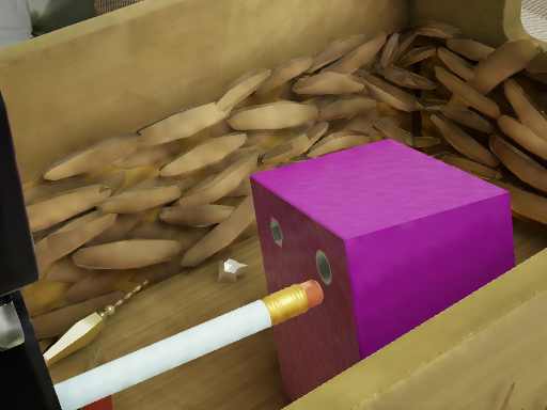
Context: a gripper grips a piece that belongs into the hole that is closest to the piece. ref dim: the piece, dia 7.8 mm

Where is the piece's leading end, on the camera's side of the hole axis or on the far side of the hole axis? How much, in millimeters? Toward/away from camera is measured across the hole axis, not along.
camera's side, 8 mm
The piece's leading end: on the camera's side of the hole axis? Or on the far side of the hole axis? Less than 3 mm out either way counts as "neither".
camera's side
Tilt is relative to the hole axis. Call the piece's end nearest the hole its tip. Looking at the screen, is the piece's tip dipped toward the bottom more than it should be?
No
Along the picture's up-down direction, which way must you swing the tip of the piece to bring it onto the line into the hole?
Downward
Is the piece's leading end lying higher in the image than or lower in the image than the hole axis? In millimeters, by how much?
lower, 5 mm
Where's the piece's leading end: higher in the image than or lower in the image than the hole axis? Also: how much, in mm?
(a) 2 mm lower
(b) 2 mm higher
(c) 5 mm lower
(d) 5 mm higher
c
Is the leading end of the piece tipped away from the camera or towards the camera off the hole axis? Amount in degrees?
away, 1 degree
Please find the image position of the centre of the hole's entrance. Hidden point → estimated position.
(323, 267)
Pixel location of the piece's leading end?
(318, 290)
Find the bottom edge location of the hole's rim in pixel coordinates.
(328, 282)
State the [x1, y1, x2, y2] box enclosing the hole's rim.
[316, 252, 330, 282]
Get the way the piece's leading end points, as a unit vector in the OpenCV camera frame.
[0.88, -0.34, 0.33]
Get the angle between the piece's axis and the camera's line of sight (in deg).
70 degrees
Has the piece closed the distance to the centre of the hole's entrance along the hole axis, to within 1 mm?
no
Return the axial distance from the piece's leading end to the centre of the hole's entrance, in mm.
6 mm
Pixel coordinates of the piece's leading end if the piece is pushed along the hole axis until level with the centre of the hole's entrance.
(339, 283)
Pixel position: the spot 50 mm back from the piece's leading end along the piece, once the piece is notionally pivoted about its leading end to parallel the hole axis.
(135, 345)
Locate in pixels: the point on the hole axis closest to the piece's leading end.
(302, 273)
